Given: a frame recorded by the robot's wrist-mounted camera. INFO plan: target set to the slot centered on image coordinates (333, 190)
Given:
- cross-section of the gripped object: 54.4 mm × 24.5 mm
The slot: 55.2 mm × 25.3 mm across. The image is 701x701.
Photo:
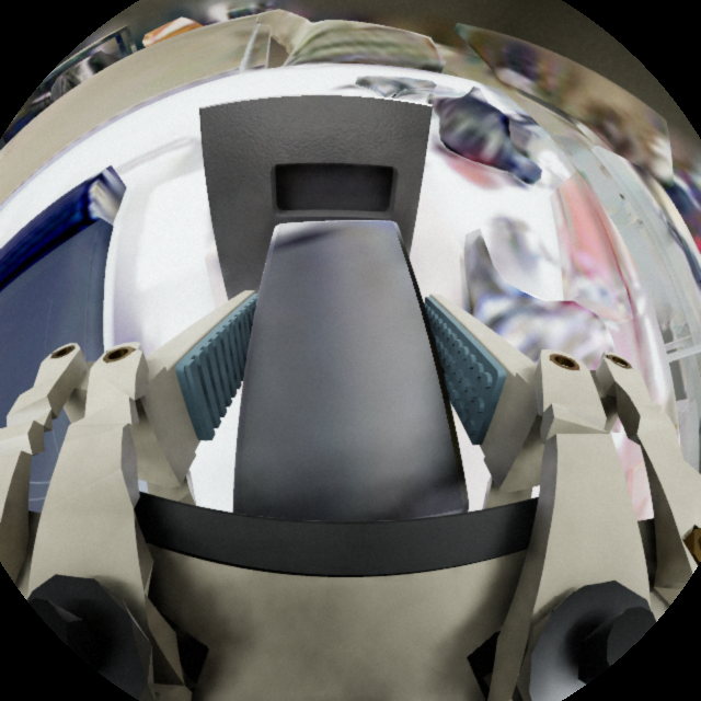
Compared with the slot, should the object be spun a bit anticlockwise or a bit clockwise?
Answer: clockwise

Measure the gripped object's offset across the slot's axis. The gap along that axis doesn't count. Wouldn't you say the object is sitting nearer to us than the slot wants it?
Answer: No

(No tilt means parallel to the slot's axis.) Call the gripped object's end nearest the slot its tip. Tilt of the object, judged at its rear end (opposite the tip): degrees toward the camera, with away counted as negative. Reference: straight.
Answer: -12°

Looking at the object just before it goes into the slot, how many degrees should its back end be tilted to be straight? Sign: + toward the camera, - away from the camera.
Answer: +12°

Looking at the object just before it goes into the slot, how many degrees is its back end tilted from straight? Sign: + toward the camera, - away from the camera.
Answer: -12°
